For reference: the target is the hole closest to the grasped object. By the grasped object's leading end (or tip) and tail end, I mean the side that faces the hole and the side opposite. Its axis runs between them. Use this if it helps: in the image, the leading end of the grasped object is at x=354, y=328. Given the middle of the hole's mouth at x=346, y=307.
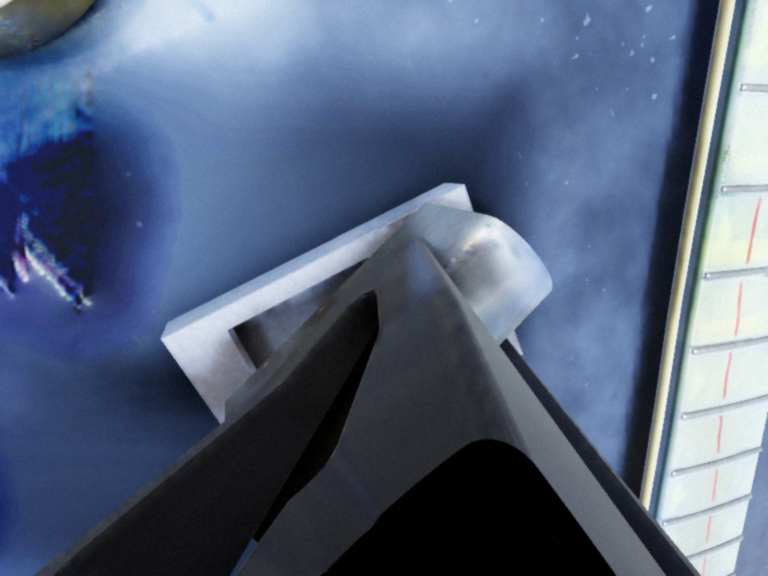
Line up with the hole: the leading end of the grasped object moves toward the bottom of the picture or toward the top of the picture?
Down
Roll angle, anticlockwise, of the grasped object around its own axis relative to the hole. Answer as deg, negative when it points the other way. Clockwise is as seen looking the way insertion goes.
18
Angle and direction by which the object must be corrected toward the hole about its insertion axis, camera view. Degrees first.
18° clockwise
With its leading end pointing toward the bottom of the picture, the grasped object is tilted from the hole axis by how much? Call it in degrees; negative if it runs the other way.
-1
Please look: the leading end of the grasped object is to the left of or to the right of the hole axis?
Left
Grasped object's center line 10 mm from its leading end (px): x=365, y=344
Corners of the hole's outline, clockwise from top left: x=224, y=331, x=427, y=226, x=451, y=286, x=262, y=391
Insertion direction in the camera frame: [-0.31, -0.24, 0.92]
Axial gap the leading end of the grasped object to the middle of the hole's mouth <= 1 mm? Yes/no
No
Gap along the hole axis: 26.4 mm
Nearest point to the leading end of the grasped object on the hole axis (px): x=372, y=339
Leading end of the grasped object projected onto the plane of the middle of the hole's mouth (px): x=331, y=298
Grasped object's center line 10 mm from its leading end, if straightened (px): x=365, y=344
